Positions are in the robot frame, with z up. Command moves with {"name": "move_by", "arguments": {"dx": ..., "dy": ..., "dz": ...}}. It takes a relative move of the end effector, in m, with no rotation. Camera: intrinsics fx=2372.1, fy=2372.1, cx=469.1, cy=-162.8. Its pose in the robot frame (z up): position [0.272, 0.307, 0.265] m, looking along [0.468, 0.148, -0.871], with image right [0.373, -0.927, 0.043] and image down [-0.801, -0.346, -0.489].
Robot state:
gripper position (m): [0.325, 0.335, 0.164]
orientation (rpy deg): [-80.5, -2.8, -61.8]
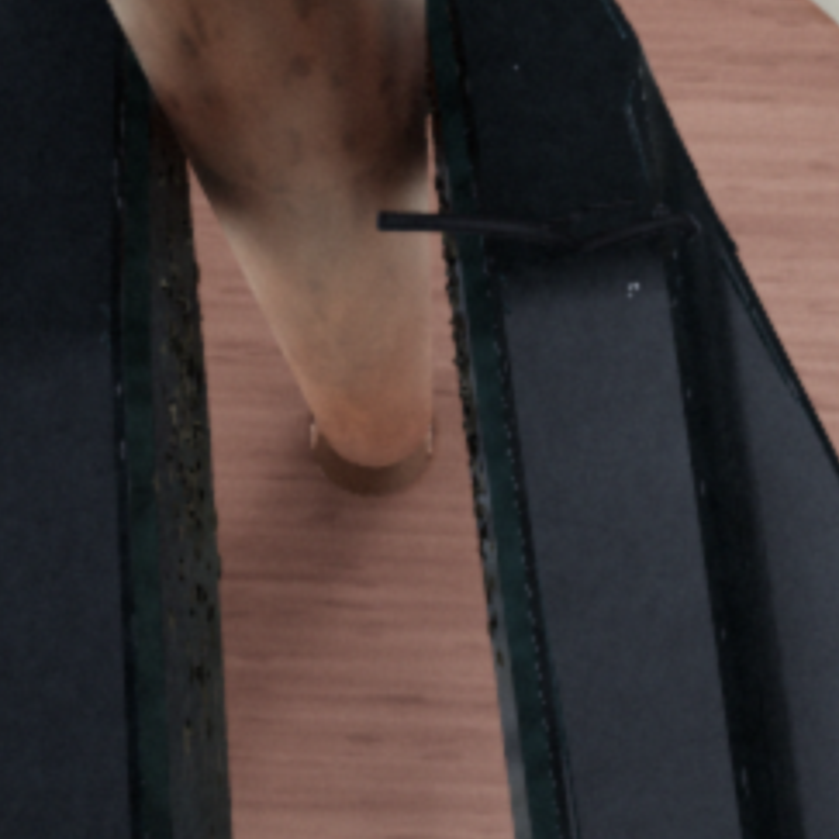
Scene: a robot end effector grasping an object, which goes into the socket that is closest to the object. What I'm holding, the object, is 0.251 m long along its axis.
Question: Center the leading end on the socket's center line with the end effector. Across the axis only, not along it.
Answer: {"name": "move_by", "arguments": {"dx": -0.002, "dy": 0.000, "dz": 0.000}}
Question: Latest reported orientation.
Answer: [-80.5, -2.8, -61.8]
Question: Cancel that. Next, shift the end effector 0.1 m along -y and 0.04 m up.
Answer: {"name": "move_by", "arguments": {"dx": 0.000, "dy": -0.100, "dz": 0.040}}
